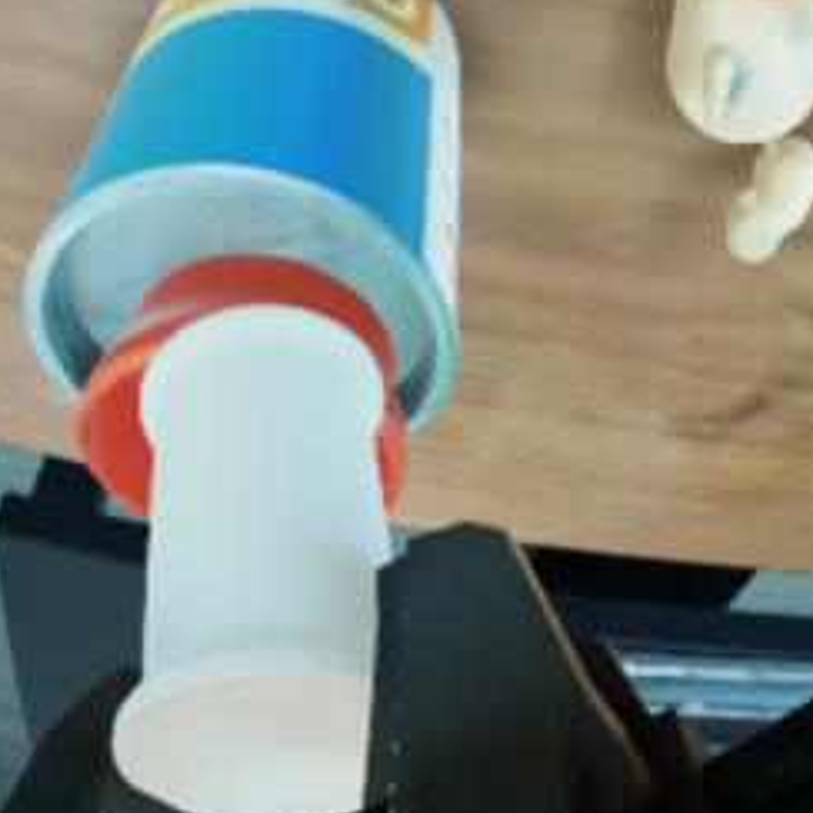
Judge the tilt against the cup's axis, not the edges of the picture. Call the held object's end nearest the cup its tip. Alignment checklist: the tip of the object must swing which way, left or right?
right

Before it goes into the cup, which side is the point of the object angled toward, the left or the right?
It's angled toward the left.

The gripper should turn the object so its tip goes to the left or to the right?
So the tip goes to the right.

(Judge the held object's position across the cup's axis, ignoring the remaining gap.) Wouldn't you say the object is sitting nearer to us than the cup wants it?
Yes

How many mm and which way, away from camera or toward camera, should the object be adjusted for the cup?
21.4 mm away from the camera.

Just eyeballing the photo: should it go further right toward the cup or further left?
It should go further left.

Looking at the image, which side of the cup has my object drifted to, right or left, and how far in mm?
Right, 1.2 mm

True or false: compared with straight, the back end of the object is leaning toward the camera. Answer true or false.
true

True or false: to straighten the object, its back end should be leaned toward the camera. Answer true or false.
false
